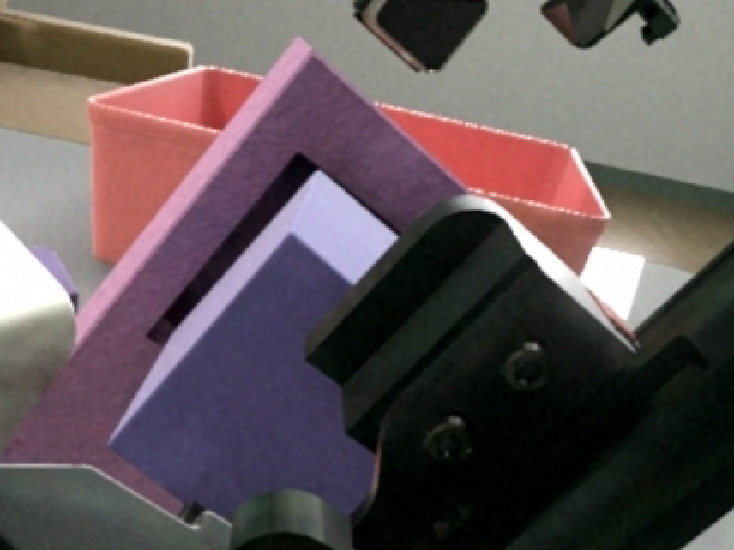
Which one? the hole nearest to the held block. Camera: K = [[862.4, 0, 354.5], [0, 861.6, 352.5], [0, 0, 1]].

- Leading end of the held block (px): [333, 327]
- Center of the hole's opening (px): [315, 313]
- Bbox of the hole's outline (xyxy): [144, 145, 476, 453]
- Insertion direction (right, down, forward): [-0.19, -0.44, 0.88]
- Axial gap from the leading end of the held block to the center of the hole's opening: 11.5 mm
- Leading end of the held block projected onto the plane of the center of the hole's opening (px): [326, 310]
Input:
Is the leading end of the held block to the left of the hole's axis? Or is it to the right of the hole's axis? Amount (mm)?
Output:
Right, 2.8 mm
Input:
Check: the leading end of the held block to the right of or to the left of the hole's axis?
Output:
Right
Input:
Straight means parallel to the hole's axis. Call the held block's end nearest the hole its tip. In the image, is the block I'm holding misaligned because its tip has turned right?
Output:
Yes
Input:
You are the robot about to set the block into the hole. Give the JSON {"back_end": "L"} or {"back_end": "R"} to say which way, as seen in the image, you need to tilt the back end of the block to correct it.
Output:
{"back_end": "R"}
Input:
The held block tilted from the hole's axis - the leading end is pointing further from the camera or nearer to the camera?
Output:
Further
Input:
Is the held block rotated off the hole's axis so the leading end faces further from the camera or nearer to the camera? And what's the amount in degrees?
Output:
Further, 9 degrees
